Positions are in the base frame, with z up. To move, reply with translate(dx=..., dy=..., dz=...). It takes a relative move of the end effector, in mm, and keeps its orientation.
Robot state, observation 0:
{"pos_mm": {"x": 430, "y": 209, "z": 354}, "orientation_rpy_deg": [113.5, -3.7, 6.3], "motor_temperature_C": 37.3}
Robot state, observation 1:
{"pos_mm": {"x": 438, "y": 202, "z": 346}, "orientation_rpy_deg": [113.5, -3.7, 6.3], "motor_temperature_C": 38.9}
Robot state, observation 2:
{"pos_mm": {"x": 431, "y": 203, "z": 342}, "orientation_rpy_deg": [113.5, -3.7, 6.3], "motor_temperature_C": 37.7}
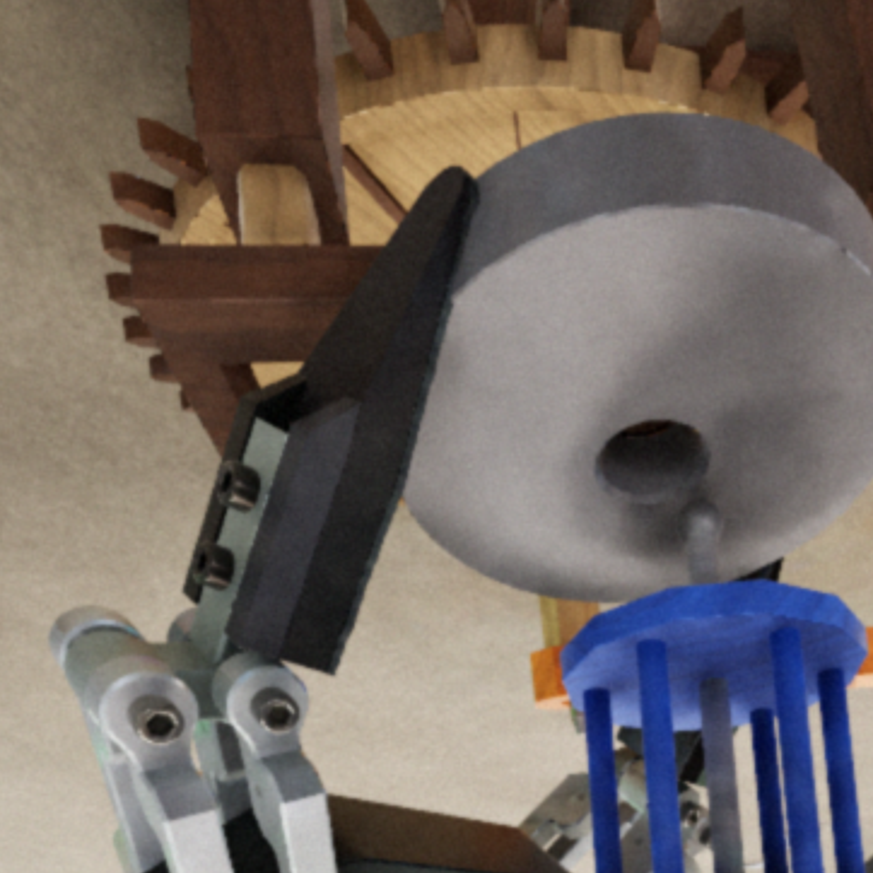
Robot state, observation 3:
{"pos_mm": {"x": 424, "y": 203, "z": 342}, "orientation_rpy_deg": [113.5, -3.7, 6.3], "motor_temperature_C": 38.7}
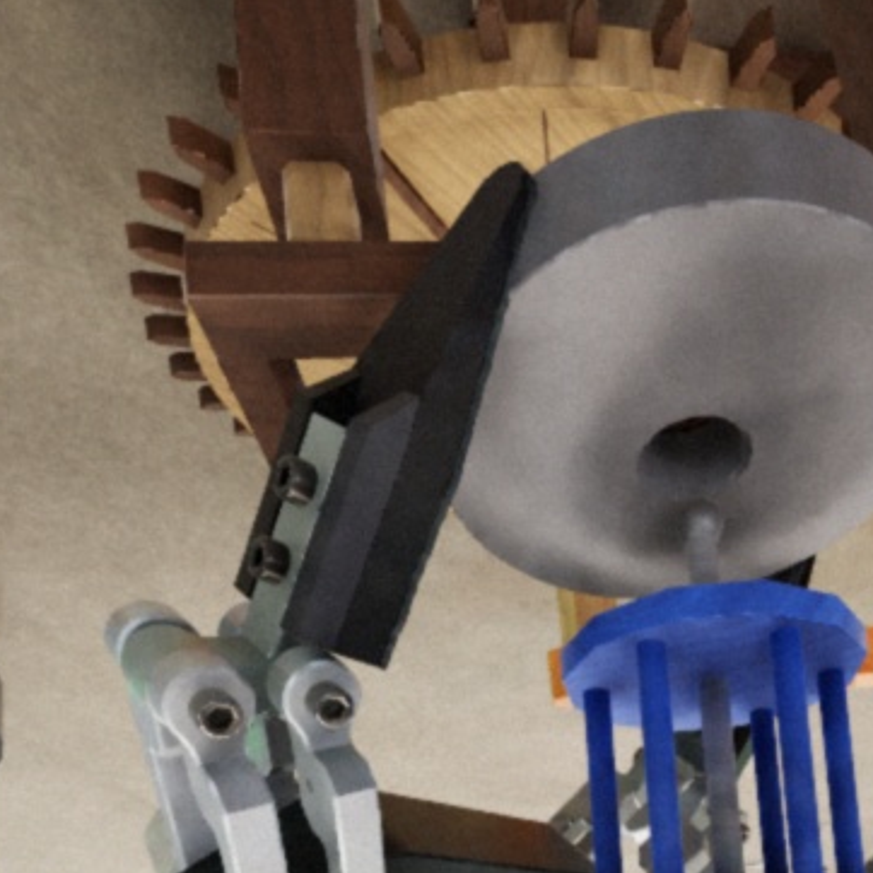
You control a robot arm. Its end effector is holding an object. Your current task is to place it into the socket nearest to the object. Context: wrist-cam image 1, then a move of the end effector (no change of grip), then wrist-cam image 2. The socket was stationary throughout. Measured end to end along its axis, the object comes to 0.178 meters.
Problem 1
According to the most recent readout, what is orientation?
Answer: [113.5, -3.7, 6.3]
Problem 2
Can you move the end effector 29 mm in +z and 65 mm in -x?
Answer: translate(dx=-65, dy=0, dz=29)
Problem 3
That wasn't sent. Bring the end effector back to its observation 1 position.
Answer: translate(dx=14, dy=-1, dz=4)
